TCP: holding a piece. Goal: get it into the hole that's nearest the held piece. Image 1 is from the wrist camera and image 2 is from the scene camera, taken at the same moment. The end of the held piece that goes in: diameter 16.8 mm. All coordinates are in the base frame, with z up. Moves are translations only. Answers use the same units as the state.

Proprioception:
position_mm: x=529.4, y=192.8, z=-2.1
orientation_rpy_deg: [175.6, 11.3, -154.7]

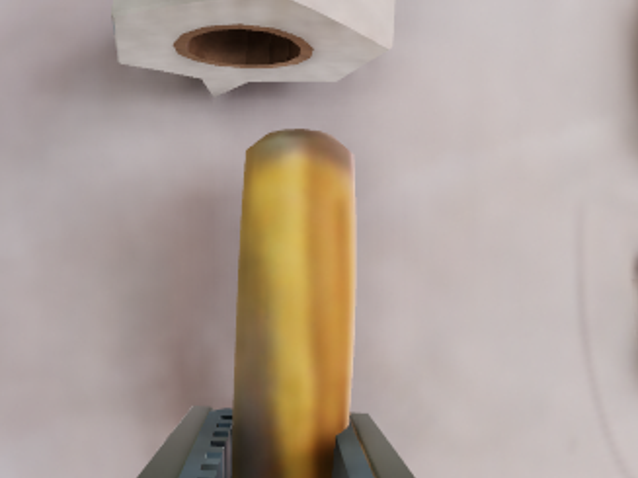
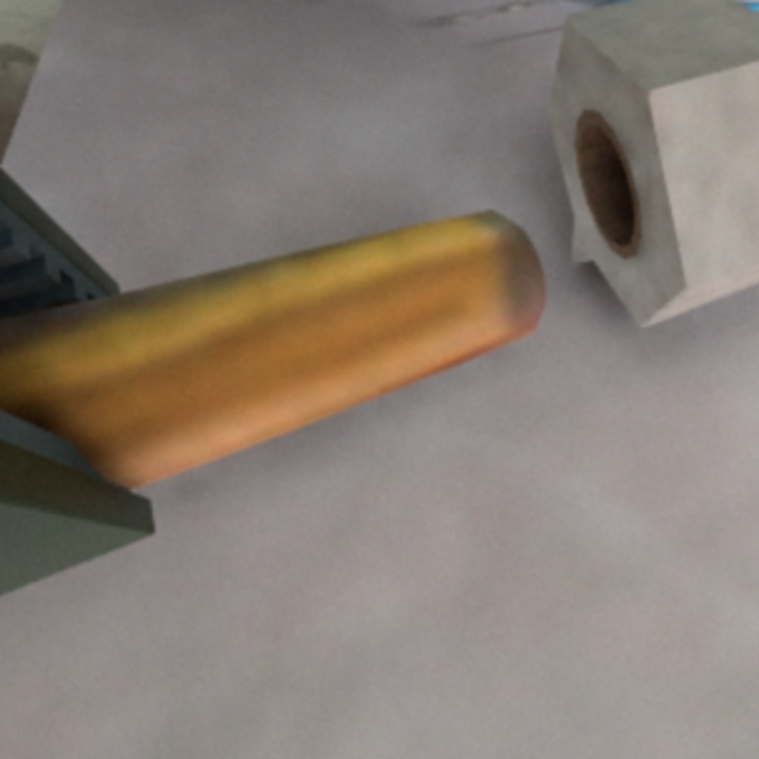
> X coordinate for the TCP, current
529.4 mm
